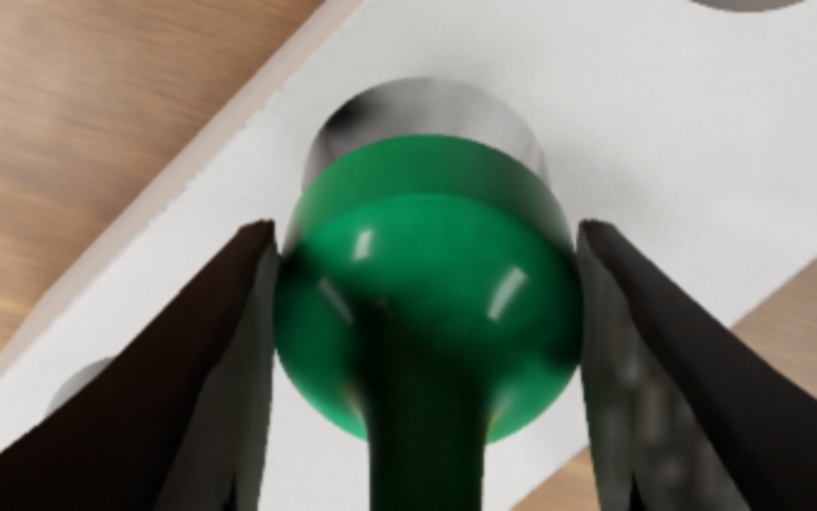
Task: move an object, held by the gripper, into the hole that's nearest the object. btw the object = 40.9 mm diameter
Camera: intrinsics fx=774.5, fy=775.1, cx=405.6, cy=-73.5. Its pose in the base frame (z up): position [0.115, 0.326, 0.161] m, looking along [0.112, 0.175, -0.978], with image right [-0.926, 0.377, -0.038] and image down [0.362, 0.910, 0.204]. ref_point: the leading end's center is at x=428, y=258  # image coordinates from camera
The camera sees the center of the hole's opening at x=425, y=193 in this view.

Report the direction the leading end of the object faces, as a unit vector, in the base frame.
[-0.03, -0.10, -0.99]

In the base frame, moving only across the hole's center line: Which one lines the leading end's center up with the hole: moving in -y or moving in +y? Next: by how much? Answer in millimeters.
+y, 1.4 mm

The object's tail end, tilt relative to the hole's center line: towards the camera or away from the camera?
Away

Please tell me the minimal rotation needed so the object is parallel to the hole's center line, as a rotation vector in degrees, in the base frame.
[6, -2, 0]

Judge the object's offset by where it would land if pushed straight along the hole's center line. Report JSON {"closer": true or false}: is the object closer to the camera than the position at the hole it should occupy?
{"closer": true}

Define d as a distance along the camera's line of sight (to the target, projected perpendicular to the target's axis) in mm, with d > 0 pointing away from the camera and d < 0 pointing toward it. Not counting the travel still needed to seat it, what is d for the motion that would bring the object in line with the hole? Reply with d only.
1.7
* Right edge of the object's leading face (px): x=573, y=262
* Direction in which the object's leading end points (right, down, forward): [0.03, -0.31, 0.95]
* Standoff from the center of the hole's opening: 19.8 mm
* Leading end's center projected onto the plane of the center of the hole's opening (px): x=429, y=184
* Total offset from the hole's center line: 1.8 mm
